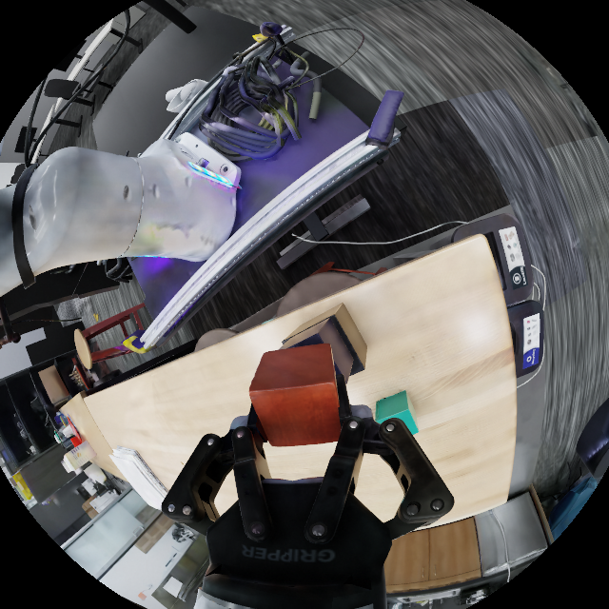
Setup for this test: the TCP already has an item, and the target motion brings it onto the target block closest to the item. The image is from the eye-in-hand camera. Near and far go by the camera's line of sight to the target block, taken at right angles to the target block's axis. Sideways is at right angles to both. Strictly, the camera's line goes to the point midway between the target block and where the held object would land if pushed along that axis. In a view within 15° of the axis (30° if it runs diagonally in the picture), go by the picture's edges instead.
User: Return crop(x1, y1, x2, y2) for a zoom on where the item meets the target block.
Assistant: crop(230, 300, 390, 460)
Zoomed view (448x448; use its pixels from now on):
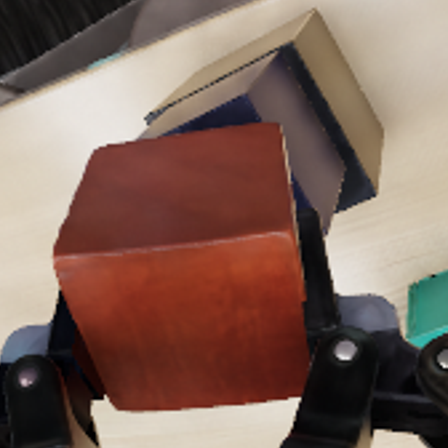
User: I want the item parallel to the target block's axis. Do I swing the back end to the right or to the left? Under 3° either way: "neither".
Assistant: Left
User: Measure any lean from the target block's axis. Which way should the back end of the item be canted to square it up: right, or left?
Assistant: It should be canted left.
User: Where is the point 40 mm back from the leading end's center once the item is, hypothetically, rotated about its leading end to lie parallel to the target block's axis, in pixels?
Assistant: (150, 290)
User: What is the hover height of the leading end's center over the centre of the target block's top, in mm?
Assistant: 14.6 mm
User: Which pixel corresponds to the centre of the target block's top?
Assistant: (217, 199)
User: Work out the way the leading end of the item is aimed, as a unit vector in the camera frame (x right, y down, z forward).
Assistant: [0.04, -0.29, 0.95]
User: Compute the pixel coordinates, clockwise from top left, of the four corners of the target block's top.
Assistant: (111, 159), (247, 94), (329, 237), (192, 287)
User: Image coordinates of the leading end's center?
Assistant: (203, 211)
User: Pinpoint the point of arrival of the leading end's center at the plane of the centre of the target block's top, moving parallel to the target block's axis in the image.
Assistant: (218, 189)
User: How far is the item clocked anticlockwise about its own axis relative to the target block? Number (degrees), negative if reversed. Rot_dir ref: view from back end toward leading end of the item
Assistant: -21
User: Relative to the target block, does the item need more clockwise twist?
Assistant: No.
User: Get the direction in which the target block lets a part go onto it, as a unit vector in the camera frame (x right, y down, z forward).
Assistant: [0.29, -0.19, 0.94]
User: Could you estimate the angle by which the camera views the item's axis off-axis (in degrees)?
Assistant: 34°
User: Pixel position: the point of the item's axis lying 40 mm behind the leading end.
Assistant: (194, 309)
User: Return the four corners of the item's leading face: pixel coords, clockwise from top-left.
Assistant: (93, 144), (280, 116), (305, 268), (138, 289)
